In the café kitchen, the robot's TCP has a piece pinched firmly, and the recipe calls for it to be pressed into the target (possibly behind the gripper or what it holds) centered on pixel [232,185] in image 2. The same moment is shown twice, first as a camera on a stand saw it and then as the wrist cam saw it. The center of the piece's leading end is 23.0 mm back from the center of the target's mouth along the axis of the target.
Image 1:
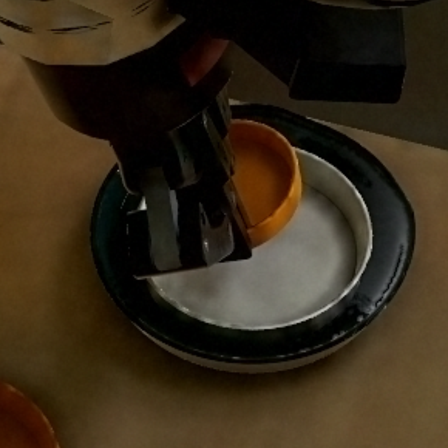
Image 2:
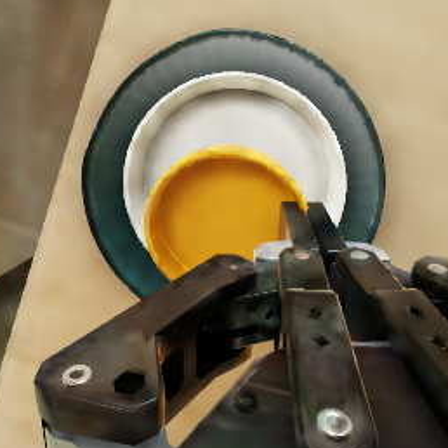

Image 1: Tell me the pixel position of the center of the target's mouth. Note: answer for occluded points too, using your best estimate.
[252, 233]
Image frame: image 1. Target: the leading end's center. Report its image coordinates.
[228, 197]
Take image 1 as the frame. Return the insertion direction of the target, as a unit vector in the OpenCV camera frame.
[0.02, 0.60, 0.80]
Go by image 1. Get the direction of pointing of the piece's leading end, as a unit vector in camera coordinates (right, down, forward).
[0.23, 0.61, 0.76]
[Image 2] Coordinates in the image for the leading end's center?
[228, 218]
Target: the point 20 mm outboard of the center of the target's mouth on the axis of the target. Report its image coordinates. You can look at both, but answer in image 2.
[230, 192]
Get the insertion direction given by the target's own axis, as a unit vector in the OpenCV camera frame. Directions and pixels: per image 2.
[0.05, -0.12, 0.99]
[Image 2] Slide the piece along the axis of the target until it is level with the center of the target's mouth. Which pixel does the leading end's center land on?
[230, 207]
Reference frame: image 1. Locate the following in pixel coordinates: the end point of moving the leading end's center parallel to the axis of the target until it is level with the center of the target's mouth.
[228, 233]
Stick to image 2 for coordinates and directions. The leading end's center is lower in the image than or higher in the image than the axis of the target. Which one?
lower
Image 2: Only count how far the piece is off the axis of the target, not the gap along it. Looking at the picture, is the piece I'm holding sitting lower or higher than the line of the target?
lower
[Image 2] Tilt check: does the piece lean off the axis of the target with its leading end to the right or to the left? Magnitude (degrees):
right, 2°
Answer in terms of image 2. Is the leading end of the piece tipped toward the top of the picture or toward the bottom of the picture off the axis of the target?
up
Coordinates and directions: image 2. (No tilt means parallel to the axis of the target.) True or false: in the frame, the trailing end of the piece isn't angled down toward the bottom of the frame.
False
